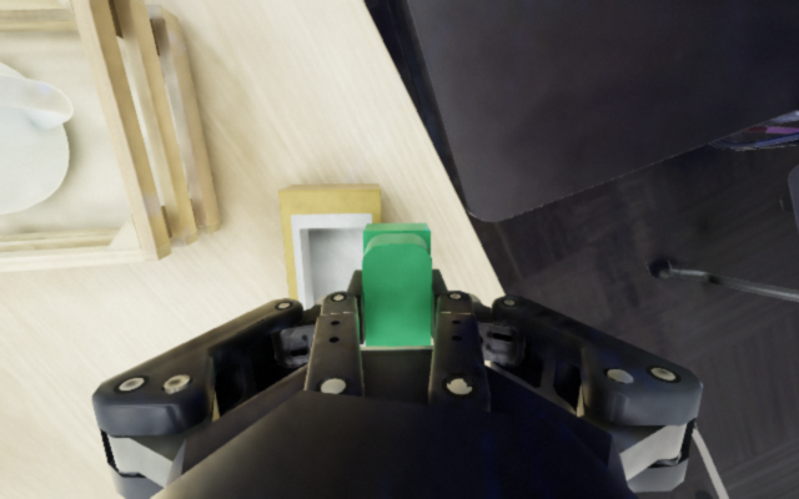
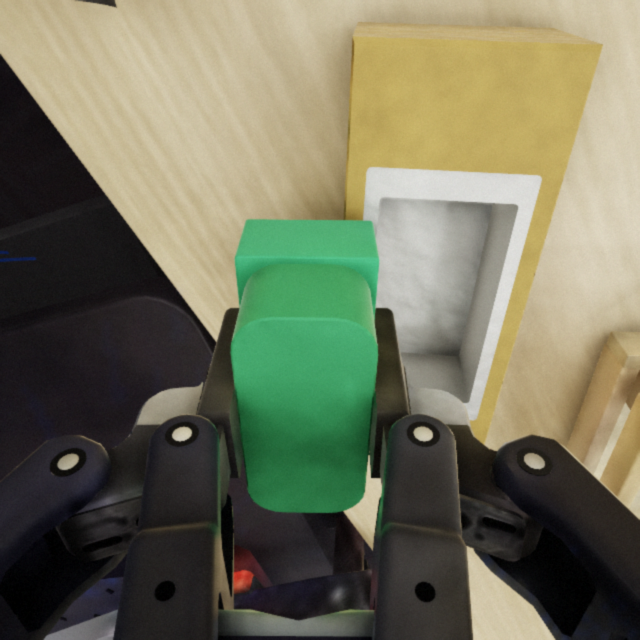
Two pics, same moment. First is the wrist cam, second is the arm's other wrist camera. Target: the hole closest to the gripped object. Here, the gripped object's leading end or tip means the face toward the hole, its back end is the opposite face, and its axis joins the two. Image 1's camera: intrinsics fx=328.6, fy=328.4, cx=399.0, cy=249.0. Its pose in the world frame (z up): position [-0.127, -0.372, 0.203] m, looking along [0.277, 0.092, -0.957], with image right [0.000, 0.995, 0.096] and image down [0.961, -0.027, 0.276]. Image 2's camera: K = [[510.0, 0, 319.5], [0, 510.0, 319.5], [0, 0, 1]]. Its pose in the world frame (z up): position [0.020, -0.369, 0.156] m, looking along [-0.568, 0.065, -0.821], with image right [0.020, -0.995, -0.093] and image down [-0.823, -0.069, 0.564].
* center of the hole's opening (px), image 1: [335, 287]
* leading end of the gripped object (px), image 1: [397, 281]
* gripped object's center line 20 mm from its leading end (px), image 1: [397, 296]
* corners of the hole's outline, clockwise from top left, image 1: [299, 228], [365, 227], [368, 338], [309, 341]
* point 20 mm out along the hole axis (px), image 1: [332, 303]
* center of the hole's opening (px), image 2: [429, 312]
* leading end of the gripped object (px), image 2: [309, 324]
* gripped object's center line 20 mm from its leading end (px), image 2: [307, 372]
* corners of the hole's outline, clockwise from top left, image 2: [379, 196], [519, 204], [468, 403], [362, 394]
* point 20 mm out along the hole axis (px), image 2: [436, 358]
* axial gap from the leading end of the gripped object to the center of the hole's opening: 4.4 mm
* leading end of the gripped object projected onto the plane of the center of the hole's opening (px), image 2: [311, 315]
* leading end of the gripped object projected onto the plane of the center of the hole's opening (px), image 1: [396, 278]
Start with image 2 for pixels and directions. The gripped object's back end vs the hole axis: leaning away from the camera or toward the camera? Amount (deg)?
away, 2 degrees
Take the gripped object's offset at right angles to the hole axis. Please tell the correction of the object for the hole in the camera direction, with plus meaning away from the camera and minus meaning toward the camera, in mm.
-1.8 mm
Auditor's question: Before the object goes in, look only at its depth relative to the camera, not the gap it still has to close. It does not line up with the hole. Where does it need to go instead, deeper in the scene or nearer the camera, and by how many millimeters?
Nearer the camera, 1.8 mm
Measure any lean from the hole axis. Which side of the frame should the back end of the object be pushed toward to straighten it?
Left
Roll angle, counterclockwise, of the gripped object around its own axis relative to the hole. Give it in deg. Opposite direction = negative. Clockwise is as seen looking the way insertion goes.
+1
